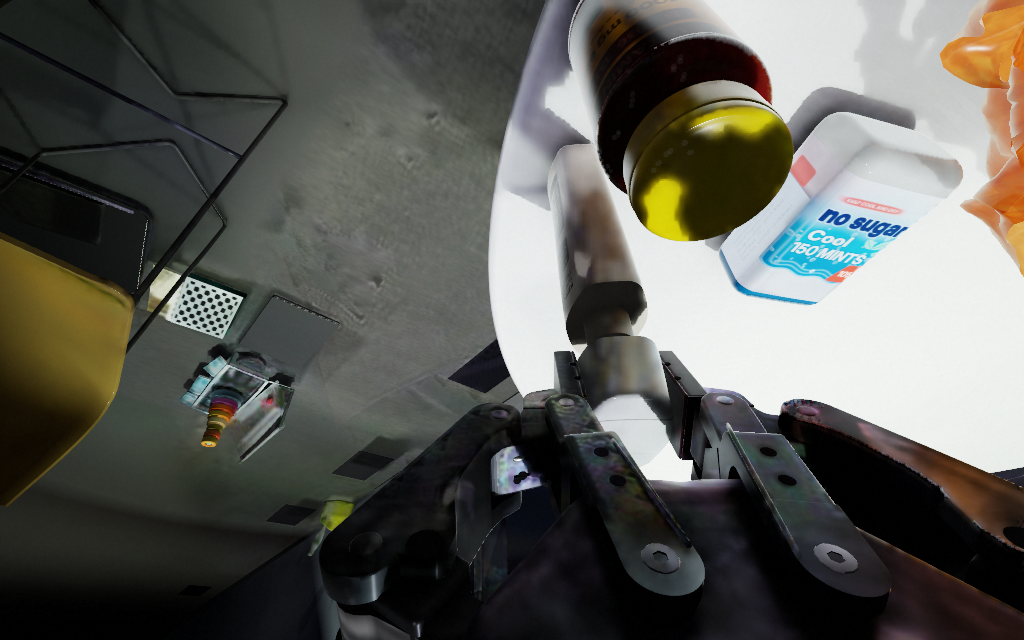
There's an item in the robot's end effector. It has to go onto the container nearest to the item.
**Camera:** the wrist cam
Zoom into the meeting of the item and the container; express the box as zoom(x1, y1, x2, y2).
zoom(540, 290, 710, 460)
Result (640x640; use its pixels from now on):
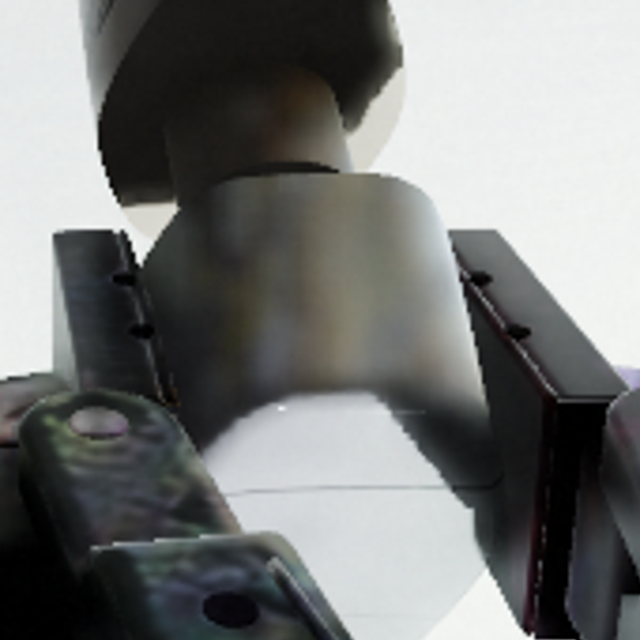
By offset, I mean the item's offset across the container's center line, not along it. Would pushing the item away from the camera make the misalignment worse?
No
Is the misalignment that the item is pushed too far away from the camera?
No
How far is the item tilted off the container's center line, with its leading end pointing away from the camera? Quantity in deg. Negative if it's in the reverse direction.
5
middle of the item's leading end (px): [282, 335]
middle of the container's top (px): [273, 216]
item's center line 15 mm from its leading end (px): [309, 473]
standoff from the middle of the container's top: 14.9 mm
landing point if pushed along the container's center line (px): [255, 208]
